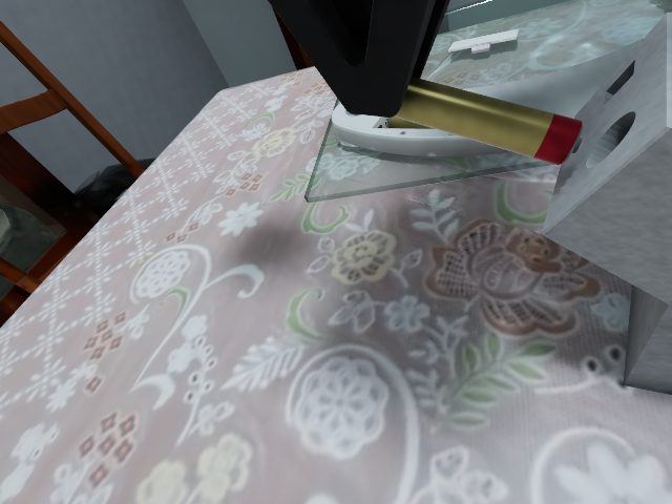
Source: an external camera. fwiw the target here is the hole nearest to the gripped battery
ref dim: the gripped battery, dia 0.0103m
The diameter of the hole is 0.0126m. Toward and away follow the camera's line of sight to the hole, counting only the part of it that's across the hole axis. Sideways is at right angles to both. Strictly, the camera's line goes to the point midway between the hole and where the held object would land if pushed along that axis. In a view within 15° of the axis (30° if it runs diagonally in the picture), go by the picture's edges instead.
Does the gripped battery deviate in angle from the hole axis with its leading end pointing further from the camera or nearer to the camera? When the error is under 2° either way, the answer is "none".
nearer

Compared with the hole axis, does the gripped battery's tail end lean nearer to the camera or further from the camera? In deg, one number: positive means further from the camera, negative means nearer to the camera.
4

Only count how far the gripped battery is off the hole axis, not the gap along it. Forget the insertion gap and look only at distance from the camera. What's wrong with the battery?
Too far from the camera.

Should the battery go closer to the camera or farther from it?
Closer

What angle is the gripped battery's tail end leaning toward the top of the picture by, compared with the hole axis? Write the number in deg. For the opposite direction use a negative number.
-11

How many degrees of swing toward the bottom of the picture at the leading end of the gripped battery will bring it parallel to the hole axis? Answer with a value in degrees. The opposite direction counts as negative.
11

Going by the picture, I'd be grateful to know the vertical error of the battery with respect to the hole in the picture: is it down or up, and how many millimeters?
Down, 3.5 mm

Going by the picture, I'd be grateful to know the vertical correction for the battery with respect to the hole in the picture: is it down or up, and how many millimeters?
Up, 3.5 mm

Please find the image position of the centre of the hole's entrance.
(609, 140)

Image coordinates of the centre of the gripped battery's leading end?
(578, 146)

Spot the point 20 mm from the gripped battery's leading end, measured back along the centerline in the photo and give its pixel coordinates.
(490, 121)

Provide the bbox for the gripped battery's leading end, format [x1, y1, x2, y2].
[567, 125, 590, 166]

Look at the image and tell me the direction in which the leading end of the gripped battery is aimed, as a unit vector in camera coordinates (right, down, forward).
[0.88, 0.38, -0.28]

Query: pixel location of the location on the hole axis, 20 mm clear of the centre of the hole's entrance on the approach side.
(522, 97)

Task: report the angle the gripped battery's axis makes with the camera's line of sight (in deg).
81°

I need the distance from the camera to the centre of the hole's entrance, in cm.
9.8 cm

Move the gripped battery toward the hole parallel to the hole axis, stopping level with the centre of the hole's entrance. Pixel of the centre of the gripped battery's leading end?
(590, 152)

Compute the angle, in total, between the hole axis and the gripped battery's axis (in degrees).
12°
